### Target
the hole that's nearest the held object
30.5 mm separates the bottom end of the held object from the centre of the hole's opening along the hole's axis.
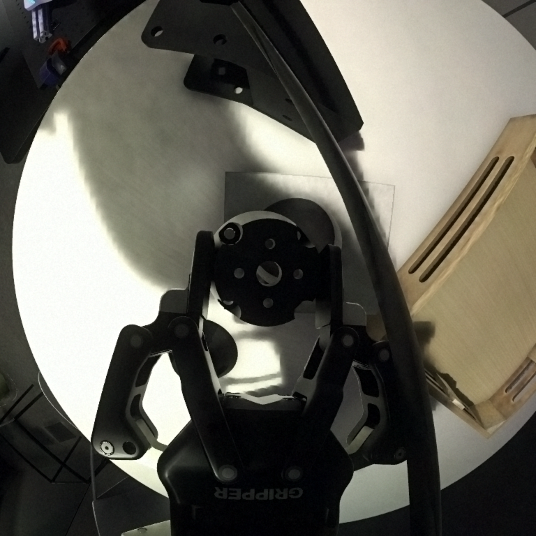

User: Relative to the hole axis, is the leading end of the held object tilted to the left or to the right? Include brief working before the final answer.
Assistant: Leading end at [260, 266]
30 mm back along its center line: [267, 272]
If it were straight, that would be at [258, 285]
The difference has a component of 9.0 px to the right
At about 2.18 px/mm, that's 9.0 / 2.18 = 4.1 mm
Its back end leans asin(4.1 / 30) = 8° that way, so its leading end points to the left
Final answer: Left

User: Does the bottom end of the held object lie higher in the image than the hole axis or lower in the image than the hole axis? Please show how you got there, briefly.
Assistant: Leading end at [260, 266], hole at [295, 246]
Gap along the axis ≈ 30.5 mm
Pushed straight in, it lands at [261, 253]
Its miss has a component of 7.3 px toward the bottom of the picture
Scale that way ≈ 1.46 px/mm
Offset = 7.3 / 1.46 = 5.0 mm
Final answer: Lower

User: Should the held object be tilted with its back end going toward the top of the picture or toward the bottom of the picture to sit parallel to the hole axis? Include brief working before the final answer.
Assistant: Leading end at [260, 266]
30 mm back along its center line: [267, 272]
If it were straight, that would be at [258, 285]
The difference has a component of 12.4 px toward the top of the picture
At about 2.06 px/mm, that's 12.4 / 2.06 = 6.0 mm
Its back end leans asin(6.0 / 30) = 12° that way, so its leading end points toward the bottom of the picture
Final answer: Down

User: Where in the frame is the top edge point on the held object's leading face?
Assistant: [258, 210]

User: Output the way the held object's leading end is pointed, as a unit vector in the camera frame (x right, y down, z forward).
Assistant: [-0.13, -0.09, 0.99]

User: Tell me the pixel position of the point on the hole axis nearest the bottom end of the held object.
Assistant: [300, 257]
